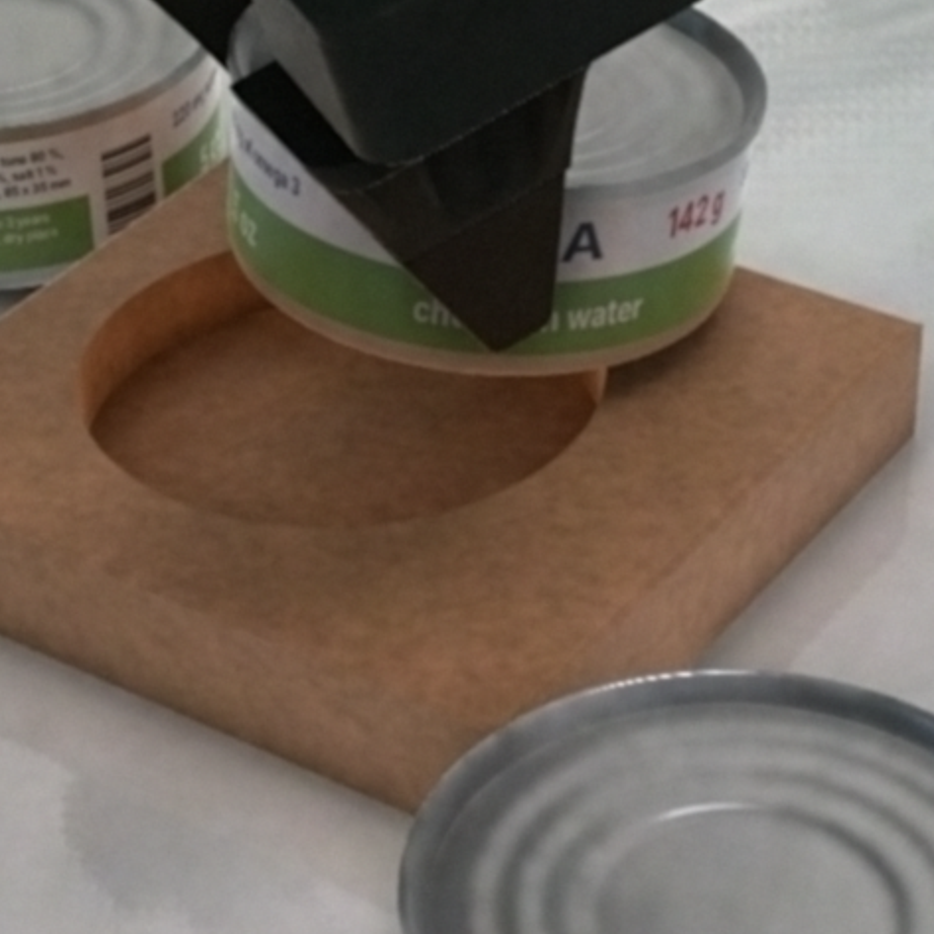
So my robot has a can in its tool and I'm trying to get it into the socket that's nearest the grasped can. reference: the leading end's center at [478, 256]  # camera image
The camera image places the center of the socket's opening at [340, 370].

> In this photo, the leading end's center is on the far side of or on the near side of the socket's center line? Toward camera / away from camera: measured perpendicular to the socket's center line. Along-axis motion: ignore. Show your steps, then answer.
Leading end at [478, 256], socket at [340, 370]
Gap along the axis ≈ 6.8 mm
Pushed straight in, it lands at [479, 291]
Its miss has a component of 73.7 px to the far side
Scale that way ≈ 3.34 px/mm
Offset = 73.7 / 3.34 = 22.1 mm
Answer: far side
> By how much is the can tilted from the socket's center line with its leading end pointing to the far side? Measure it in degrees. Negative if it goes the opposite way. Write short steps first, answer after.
If it were straight, the can would be seen about 58° from end-on
It's seen about 62° from end-on
Its top leans 62 - 58 = 4° to the far side, so its leading end points to the near side
Answer: -4
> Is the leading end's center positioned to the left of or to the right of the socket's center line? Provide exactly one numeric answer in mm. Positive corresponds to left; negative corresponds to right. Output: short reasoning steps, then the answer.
Leading end at [478, 256], socket at [340, 370]
Gap along the axis ≈ 6.8 mm
Pushed straight in, it lands at [479, 291]
Its miss has a component of 141.2 px right
Scale that way ≈ 6.13 px/mm
Offset = 141.2 / 6.13 = 23.0 mm
Answer: -23.0
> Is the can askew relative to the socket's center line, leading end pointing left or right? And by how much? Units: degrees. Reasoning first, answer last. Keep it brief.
Leading end at [478, 256]
10 mm back along its center line: [484, 202]
If it were straight, that would be at [477, 203]
The difference has a component of 6.7 px right
At about 6.15 px/mm, that's 6.7 / 6.15 = 1.1 mm
Its top leans asin(1.1 / 10) = 6° that way, so its leading end points left
Answer: left, 6 degrees
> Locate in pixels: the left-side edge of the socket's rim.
[76, 379]
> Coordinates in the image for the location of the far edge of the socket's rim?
[340, 232]
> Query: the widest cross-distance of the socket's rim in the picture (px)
528 px
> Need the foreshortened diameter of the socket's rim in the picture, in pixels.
293 px
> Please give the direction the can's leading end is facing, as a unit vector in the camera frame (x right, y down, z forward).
[-0.07, 0.83, 0.56]
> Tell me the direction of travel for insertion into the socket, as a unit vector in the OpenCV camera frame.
[0.04, 0.80, 0.60]
